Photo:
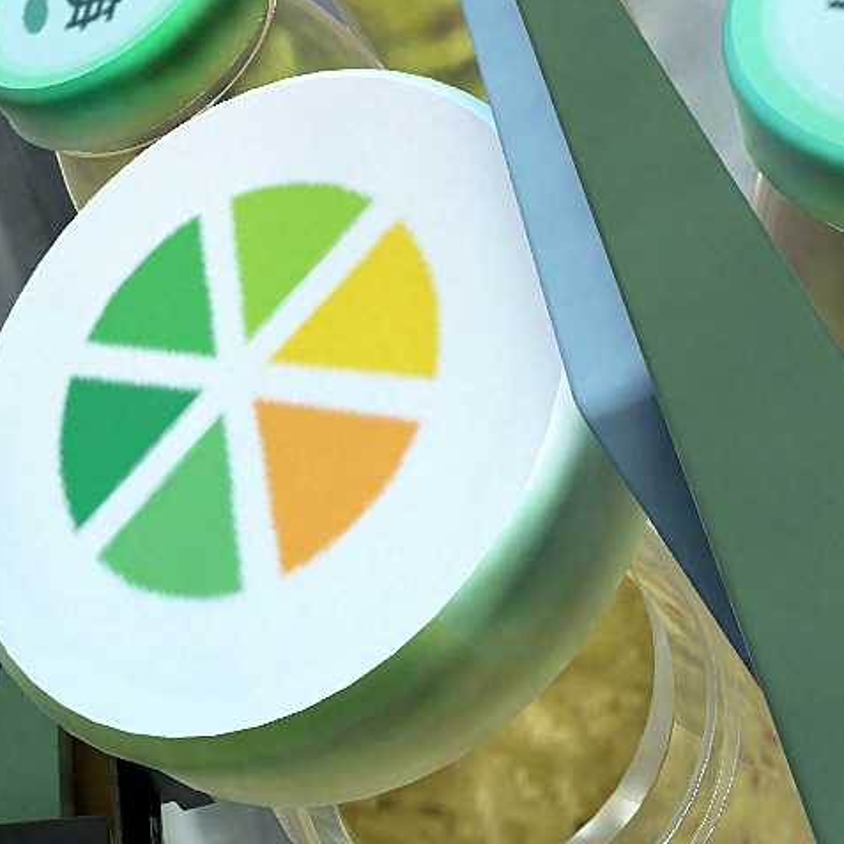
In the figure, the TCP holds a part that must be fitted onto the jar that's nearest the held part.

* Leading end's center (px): (327, 443)
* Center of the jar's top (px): (451, 665)
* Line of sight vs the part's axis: 38°
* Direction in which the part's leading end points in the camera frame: [0.50, 0.43, 0.75]
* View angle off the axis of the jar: 29°
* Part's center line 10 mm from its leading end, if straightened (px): (264, 378)
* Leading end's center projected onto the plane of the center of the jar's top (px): (491, 615)

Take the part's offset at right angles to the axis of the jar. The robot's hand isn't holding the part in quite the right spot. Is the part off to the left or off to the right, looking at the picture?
It's off to the right.

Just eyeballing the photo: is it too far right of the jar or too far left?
It's too far right.

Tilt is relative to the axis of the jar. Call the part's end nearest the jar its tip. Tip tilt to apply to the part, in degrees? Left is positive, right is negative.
+4°

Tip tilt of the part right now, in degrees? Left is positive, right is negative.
-4°

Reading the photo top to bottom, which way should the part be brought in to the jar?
Toward the bottom

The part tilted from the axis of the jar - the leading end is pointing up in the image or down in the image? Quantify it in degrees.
5° up
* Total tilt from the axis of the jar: 6°
